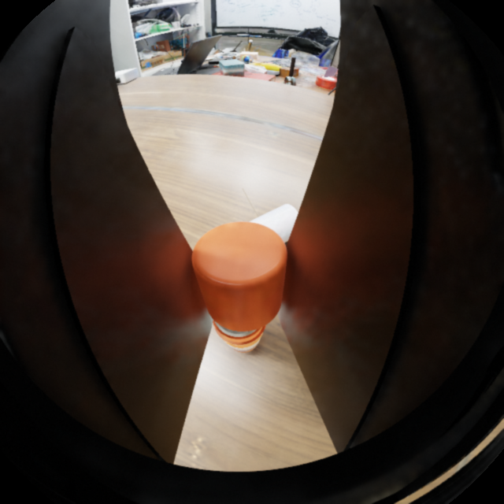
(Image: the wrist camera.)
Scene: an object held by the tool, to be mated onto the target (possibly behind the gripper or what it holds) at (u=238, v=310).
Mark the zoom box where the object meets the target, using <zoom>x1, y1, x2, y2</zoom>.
<zoom>150, 210, 290, 350</zoom>
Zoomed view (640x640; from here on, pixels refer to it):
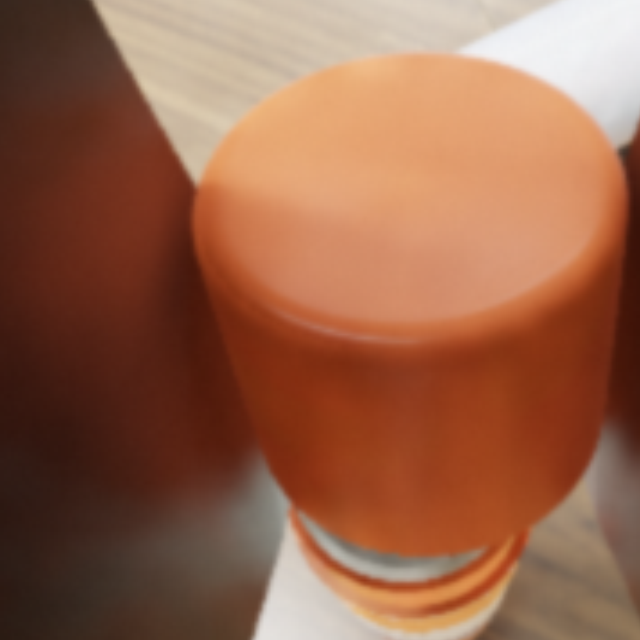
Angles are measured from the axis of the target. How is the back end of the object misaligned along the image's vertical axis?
Tilted up
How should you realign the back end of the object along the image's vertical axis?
Tilt it down
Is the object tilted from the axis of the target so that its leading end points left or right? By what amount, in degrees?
right, 2 degrees
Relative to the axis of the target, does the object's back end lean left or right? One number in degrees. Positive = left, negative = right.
2
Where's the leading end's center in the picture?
[429, 400]
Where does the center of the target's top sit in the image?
[404, 460]
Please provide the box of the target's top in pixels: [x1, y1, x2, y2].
[286, 348, 524, 578]
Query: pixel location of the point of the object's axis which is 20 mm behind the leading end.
[411, 220]
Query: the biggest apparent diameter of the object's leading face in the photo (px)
347 px
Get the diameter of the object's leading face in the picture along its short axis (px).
285 px
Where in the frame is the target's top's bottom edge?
[401, 579]
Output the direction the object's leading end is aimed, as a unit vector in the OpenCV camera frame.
[0.03, 0.72, 0.69]
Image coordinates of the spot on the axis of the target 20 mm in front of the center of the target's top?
[392, 397]
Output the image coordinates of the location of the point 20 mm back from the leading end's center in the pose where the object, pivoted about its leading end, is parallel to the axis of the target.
[422, 301]
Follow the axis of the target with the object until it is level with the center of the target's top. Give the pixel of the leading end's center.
[433, 455]
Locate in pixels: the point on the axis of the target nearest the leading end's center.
[393, 405]
